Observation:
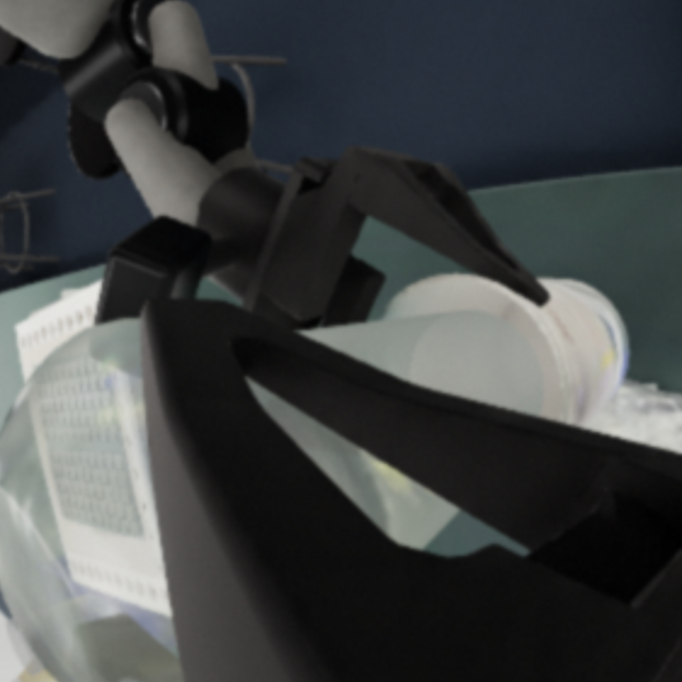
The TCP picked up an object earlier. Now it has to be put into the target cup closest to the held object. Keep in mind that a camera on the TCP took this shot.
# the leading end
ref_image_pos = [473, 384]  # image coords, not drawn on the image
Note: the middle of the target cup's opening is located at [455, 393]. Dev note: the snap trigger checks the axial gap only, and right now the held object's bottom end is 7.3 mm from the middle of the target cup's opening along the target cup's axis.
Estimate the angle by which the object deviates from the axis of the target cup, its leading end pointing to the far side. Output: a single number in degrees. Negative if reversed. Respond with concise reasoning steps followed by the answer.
If it were straight, the object would be seen about 29° from end-on
It's seen about 29° from end-on
Its rear end leans 29 - 29 = 0°
Answer: 0
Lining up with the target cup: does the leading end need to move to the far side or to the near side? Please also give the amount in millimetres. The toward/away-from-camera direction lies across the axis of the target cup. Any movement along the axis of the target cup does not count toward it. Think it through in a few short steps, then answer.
Leading end at [473, 384], target cup at [455, 393]
Gap along the axis ≈ 7.3 mm
Pushed straight in, it lands at [482, 380]
Its miss has a component of 30.1 px to the near side
Scale that way ≈ 2.38 px/mm
Offset = 30.1 / 2.38 = 12.6 mm
Answer: 12.6 mm to the far side
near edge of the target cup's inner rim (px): [553, 353]
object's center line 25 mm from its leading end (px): [439, 401]
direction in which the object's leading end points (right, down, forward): [0.59, -0.21, 0.78]
